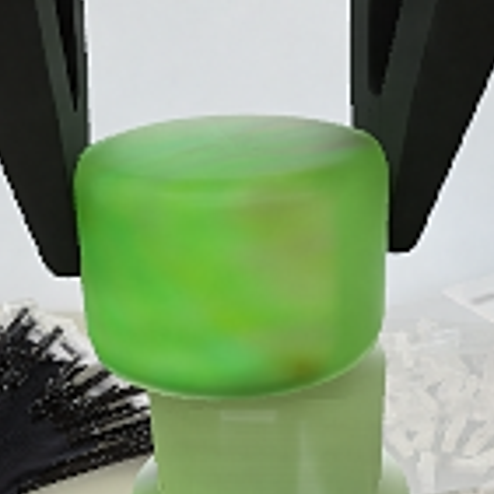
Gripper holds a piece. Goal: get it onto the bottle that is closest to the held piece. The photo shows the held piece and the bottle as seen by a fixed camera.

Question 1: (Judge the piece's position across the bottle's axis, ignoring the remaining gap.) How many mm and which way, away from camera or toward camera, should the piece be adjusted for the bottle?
3.4 mm toward the camera.
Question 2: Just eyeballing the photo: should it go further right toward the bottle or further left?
It should go further right.
